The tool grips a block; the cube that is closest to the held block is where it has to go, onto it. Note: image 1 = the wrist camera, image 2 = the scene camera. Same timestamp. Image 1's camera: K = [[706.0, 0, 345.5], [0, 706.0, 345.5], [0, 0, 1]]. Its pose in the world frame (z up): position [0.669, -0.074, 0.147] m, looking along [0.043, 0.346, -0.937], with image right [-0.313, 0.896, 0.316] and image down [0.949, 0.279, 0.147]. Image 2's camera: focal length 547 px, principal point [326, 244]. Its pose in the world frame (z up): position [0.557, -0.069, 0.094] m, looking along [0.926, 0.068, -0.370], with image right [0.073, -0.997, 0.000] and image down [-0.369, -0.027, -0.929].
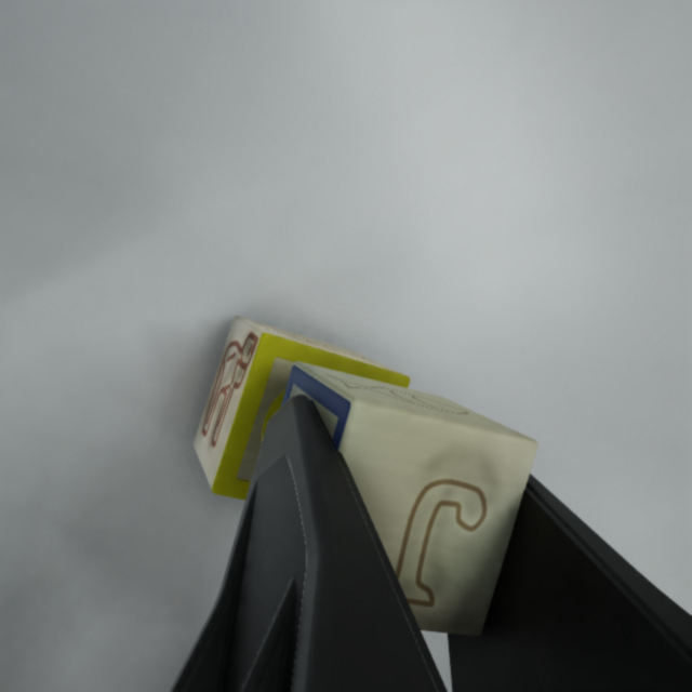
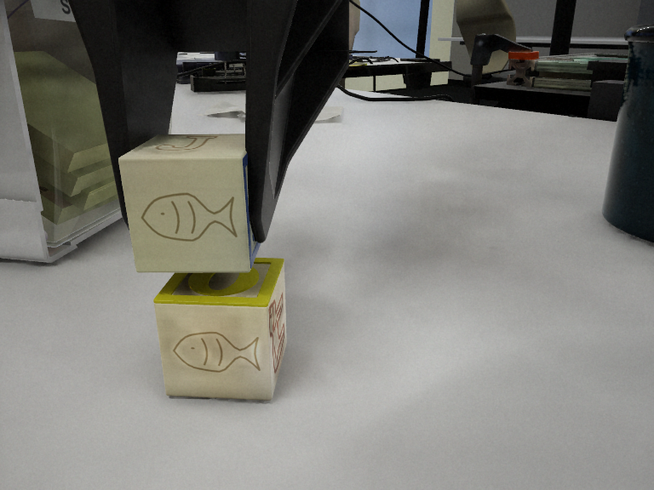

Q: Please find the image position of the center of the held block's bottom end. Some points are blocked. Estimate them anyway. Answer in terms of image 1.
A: [348, 460]
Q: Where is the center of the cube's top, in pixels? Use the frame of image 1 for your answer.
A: [314, 433]
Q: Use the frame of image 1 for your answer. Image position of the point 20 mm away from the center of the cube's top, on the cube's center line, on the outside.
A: [351, 468]
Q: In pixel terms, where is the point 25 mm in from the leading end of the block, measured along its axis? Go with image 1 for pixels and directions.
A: [409, 514]
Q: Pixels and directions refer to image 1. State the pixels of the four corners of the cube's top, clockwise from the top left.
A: [262, 331], [412, 377], [362, 526], [210, 493]
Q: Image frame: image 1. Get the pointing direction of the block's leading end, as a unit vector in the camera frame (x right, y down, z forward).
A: [-0.33, -0.15, 0.93]
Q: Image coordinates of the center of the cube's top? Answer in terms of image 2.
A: [224, 277]
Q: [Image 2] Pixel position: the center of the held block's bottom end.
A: [206, 251]
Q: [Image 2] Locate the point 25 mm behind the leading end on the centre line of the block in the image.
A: [196, 160]
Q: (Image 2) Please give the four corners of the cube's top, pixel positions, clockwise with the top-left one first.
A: [187, 255], [285, 257], [267, 304], [151, 300]
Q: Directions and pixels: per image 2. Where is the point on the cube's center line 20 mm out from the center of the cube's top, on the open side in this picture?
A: [218, 207]
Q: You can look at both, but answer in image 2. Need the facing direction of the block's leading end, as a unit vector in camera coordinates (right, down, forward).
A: [0.02, 0.93, 0.37]
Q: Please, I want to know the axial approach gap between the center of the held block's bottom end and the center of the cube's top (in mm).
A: 7 mm
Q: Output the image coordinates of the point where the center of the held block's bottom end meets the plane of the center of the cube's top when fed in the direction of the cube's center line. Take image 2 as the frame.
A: [208, 274]
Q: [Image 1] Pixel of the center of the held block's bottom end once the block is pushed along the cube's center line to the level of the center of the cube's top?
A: [336, 448]
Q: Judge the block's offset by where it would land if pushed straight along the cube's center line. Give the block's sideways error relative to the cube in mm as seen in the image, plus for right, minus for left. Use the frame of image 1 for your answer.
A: +4 mm
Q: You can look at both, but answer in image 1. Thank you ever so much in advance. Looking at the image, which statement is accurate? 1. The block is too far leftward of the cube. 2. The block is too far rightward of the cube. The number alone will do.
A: 2
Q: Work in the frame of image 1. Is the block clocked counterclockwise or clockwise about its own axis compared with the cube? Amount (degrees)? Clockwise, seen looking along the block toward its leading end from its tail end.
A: counterclockwise, 2 degrees
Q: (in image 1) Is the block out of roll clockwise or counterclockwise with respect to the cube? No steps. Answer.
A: counterclockwise
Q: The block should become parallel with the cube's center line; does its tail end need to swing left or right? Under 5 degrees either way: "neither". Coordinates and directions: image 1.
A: neither
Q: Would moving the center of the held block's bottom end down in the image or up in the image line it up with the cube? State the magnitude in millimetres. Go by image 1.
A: up, 3 mm
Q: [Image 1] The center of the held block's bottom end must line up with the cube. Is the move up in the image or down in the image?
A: up
